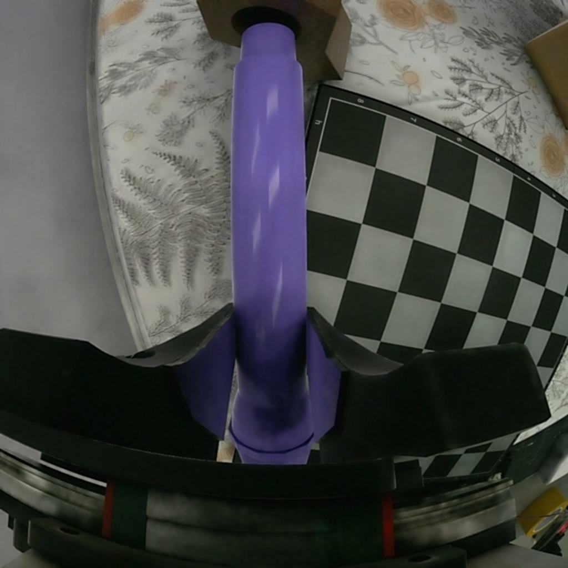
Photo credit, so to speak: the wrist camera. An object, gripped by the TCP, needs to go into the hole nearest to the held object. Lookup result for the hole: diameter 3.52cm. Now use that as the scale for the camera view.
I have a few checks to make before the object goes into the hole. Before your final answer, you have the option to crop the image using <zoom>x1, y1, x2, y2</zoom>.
<zoom>90, 0, 390, 300</zoom>
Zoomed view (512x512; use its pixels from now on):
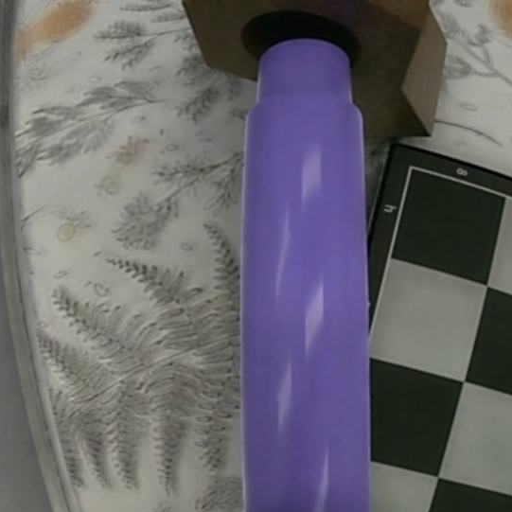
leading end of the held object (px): (304, 60)
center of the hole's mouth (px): (300, 45)
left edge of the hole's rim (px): (240, 35)
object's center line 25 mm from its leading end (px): (303, 132)
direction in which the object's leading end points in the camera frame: [-0.01, -0.97, -0.23]
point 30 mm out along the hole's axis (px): (278, 129)
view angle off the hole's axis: 56°
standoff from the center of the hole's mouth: 6.3 mm

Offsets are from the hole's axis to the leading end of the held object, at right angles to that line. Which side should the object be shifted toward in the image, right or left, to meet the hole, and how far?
Left, 2.1 mm

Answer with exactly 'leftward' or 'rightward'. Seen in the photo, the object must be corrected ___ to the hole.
leftward

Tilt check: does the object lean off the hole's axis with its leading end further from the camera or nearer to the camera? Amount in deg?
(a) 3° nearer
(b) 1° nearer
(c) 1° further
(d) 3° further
d

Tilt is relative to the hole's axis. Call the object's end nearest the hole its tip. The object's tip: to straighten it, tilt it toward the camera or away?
Toward, by 3°.

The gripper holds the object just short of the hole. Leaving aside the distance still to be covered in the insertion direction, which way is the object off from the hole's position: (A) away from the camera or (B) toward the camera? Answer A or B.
B

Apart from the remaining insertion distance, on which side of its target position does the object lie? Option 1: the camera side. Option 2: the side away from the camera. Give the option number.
1

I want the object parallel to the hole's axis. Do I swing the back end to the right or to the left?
left
